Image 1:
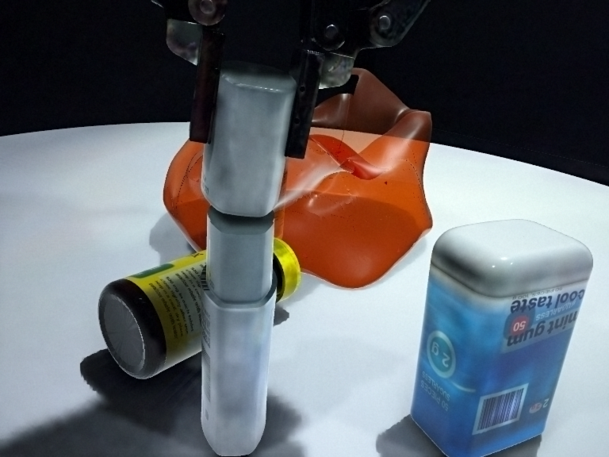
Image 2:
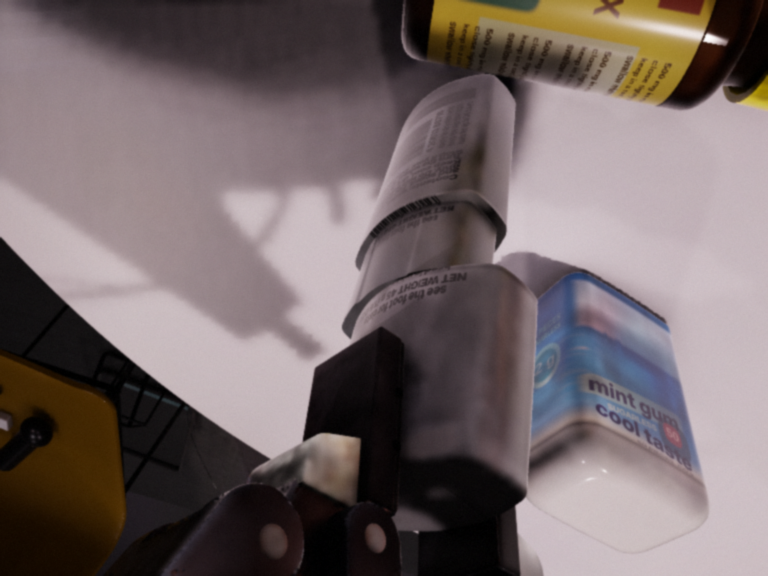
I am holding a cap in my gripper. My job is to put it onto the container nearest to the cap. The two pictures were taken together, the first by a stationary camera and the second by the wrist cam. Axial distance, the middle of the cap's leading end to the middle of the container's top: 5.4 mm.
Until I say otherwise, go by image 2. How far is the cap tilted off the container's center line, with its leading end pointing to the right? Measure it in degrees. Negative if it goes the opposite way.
-1

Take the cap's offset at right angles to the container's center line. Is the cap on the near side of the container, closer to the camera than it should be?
Yes

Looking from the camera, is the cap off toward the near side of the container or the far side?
Near side

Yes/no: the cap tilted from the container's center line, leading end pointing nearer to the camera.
yes

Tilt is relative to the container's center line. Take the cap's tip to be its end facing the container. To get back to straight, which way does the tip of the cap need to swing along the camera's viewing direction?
Away from the camera

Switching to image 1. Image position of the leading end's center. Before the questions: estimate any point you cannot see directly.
(240, 190)

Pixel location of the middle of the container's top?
(241, 212)

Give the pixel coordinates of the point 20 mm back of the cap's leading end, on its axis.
(246, 141)

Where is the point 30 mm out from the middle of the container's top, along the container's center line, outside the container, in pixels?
(244, 134)

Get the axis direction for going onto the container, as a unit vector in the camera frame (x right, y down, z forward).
[-0.09, 0.92, 0.39]

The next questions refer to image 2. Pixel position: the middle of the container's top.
(411, 317)

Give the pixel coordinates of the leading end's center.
(441, 315)

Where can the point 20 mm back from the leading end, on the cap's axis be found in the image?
(429, 387)

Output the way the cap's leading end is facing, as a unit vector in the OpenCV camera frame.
[0.18, -0.76, 0.63]

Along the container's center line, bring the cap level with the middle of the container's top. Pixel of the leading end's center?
(443, 300)

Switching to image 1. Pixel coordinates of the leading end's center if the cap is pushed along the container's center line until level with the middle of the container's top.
(239, 202)

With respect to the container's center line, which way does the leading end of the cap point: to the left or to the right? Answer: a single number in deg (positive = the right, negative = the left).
-5

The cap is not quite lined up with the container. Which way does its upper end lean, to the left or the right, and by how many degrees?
To the right, 5°
